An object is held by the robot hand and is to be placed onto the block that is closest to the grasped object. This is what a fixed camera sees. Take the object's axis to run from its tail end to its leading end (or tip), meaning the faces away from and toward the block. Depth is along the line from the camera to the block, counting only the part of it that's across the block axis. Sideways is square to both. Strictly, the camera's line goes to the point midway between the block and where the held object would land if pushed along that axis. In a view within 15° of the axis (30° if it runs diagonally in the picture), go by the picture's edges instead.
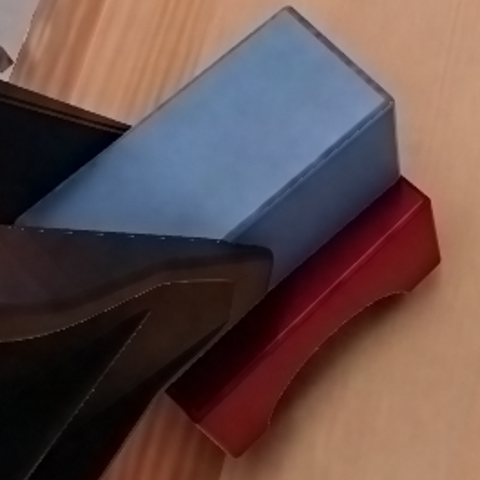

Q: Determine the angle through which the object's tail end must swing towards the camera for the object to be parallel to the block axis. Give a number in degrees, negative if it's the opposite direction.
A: -3

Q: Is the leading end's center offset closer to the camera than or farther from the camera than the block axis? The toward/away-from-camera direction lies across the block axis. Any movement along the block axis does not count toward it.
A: Farther

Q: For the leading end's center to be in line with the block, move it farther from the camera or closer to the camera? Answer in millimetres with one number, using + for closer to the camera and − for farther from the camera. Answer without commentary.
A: 7

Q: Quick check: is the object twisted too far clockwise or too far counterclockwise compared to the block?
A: clockwise
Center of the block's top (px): (264, 258)
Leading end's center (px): (237, 231)
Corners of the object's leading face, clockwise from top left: (67, 285), (308, 88), (404, 177), (158, 389)
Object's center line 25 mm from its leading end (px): (208, 168)
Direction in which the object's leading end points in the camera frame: [0.07, 0.36, 0.93]
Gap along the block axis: 2 mm
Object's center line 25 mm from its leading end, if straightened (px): (198, 165)
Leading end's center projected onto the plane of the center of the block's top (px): (239, 235)
